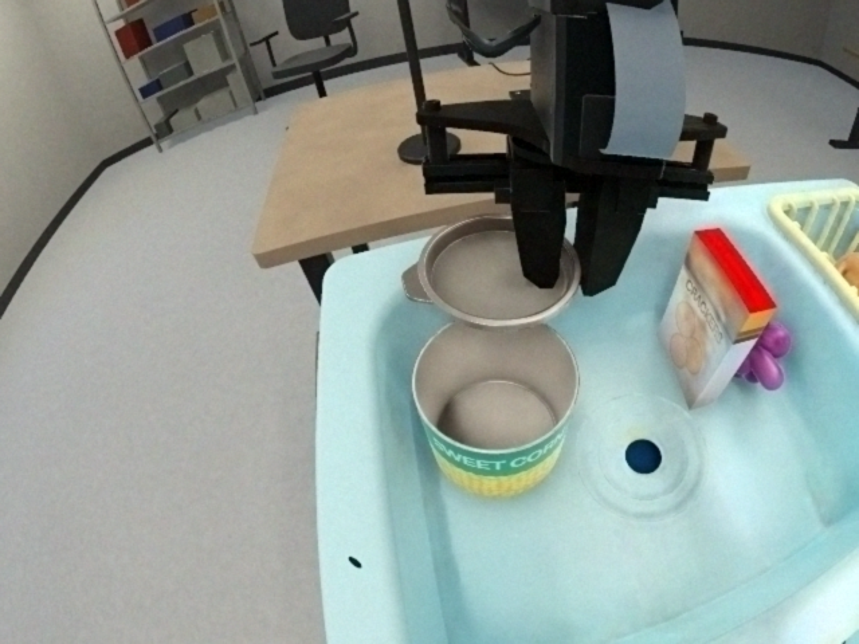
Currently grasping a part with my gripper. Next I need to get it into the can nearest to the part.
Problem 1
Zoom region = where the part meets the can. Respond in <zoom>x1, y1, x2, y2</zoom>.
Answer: <zoom>250, 70, 700, 520</zoom>
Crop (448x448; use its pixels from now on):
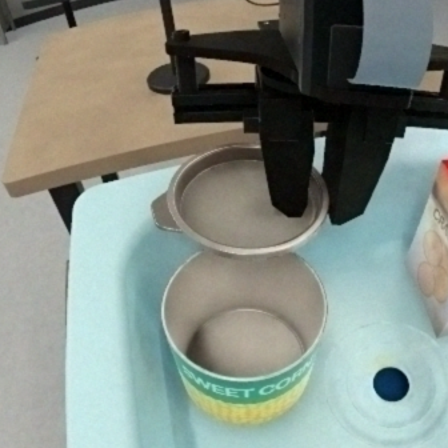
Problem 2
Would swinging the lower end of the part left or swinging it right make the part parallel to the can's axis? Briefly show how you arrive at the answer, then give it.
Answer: Lower end at (248, 206)
10 mm back along its center line: (248, 187)
If it were straight, that would be at (247, 187)
The difference has a component of 1.2 px right
At about 2.64 px/mm, that's 1.2 / 2.64 = 0.5 mm
Its back end leans asin(0.5 / 10) = 3° that way, so its lower end points left
=> Right
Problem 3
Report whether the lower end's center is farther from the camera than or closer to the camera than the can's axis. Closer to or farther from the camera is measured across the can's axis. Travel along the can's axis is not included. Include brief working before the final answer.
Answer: Lower end at (248, 206), can at (244, 302)
Gap along the axis ≈ 10.2 mm
Pushed straight in, it lands at (248, 224)
Its miss has a component of 77.7 px farther from the camera
Scale that way ≈ 2.06 px/mm
Offset = 77.7 / 2.06 = 37.7 mm
=> Farther
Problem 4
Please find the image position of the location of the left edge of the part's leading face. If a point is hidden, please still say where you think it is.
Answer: (179, 207)
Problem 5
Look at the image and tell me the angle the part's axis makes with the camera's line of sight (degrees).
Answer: 45 degrees
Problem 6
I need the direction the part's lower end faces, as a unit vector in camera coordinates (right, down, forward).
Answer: [0.10, 0.62, 0.77]
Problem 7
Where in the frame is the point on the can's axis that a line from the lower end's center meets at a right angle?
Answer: (243, 286)
